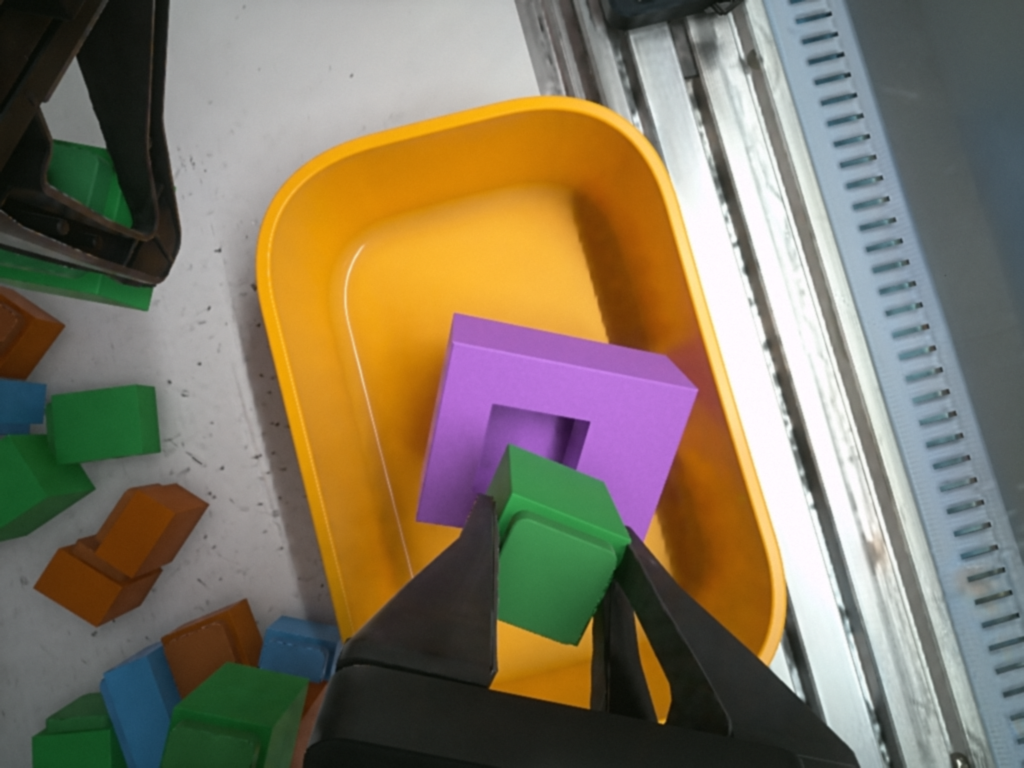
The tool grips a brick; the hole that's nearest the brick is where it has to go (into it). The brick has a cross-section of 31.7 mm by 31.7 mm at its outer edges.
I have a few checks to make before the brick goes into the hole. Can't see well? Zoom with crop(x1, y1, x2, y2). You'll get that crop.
crop(300, 260, 710, 670)
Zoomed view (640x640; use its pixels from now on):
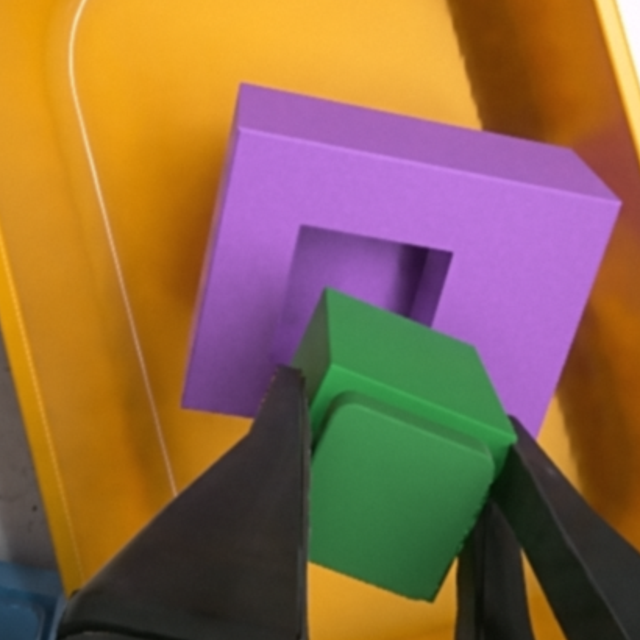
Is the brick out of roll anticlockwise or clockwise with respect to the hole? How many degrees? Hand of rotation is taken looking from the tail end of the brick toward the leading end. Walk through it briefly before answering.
Across its leading end, its midline runs from [292, 357] to [441, 416]
Matched to the hole, that would run from [288, 371] to [446, 402]
So it's rolled about 11° clockwise
Answer: Clockwise, 11 degrees
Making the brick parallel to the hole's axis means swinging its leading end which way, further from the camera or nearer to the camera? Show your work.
If it were straight, the brick would be seen about 33° from end-on
It's seen about 24° from end-on
Its tail end leans 33 - 24 = 9° nearer to the camera, so its leading end points further from the camera
Answer: Nearer
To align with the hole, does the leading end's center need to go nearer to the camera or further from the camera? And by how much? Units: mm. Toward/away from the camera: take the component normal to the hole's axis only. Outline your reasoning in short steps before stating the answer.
Leading end at [367, 387], hole at [359, 307]
Gap along the axis ≈ 26.8 mm
Pushed straight in, it lands at [354, 320]
Its miss has a component of 11.3 px further from the camera
Scale that way ≈ 4.01 px/mm
Offset = 11.3 / 4.01 = 2.8 mm
Answer: Nearer, 2.8 mm
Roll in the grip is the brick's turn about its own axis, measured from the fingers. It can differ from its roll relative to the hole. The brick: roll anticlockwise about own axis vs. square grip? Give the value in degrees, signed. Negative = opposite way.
-9
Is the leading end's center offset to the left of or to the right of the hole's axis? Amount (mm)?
Left, 1.6 mm
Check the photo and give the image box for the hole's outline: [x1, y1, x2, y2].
[267, 223, 454, 385]
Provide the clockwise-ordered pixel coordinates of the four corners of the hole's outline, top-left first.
[300, 223], [454, 251], [414, 385], [267, 361]
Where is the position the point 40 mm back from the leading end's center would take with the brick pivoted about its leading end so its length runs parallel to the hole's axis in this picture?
[396, 528]
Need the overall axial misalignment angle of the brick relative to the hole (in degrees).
9 degrees
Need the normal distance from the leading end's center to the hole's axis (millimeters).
3.2 mm
